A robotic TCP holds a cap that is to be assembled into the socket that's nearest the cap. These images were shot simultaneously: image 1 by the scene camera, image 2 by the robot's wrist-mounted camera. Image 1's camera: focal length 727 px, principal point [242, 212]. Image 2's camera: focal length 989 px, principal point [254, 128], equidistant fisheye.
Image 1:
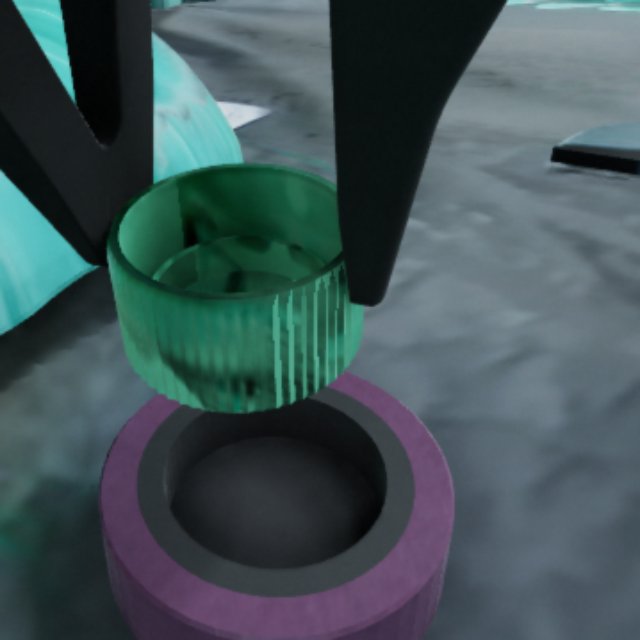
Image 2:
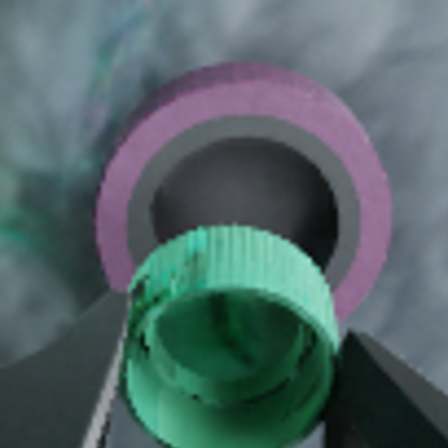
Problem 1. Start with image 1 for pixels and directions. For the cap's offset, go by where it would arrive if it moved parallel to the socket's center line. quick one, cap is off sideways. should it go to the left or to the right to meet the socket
to the right
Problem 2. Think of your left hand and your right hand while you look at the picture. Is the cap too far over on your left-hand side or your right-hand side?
It's too far over on the left-hand side.
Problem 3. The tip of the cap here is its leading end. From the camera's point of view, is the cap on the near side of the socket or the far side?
The near side.
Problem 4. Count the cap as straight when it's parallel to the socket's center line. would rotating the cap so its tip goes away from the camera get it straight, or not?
no
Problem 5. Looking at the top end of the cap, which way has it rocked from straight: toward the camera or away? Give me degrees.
Toward the camera, 4°
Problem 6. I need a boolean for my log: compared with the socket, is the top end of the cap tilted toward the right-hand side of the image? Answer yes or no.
no
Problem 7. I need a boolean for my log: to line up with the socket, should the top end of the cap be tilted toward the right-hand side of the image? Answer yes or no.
yes
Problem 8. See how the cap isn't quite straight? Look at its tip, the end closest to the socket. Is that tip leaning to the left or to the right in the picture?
Right
